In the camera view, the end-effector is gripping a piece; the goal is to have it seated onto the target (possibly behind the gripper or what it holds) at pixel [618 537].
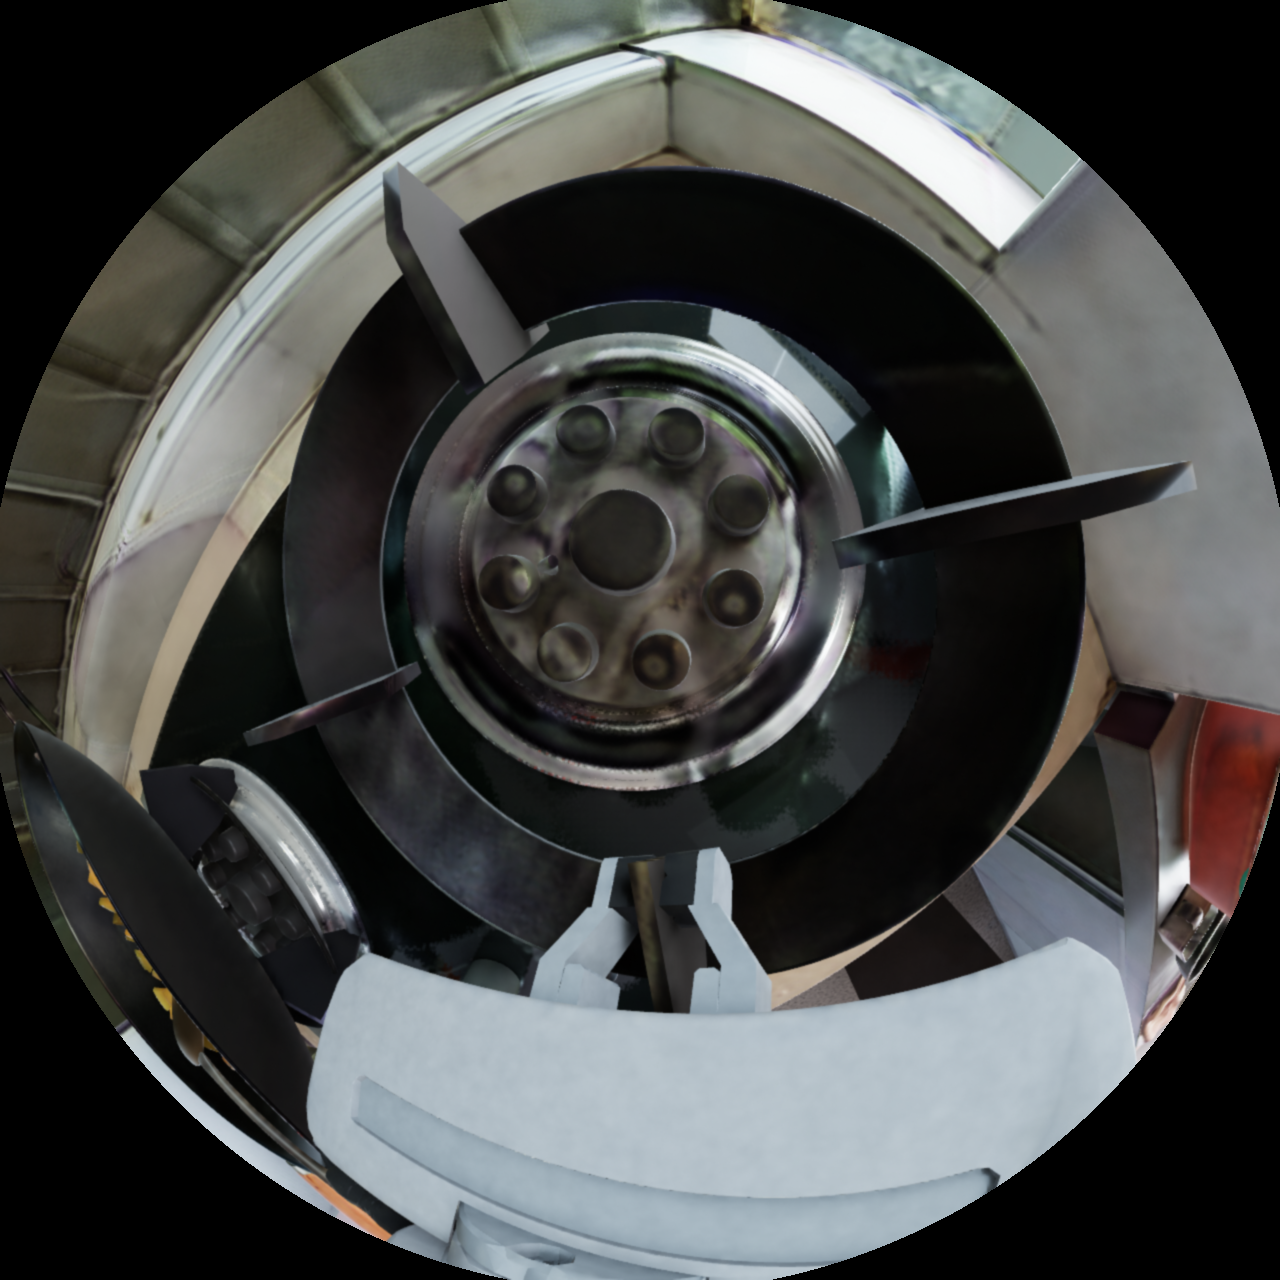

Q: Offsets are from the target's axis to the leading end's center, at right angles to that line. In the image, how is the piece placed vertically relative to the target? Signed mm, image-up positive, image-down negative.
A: -25.3 mm
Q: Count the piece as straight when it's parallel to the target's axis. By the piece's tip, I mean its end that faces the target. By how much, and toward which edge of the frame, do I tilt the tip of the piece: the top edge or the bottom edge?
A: 9° toward the bottom edge
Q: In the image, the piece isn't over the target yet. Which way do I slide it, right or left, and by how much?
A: Left, 7.1 mm
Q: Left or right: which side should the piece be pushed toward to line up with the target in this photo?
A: left
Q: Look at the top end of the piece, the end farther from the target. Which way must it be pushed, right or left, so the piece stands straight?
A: Right
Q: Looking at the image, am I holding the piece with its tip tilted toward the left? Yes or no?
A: No
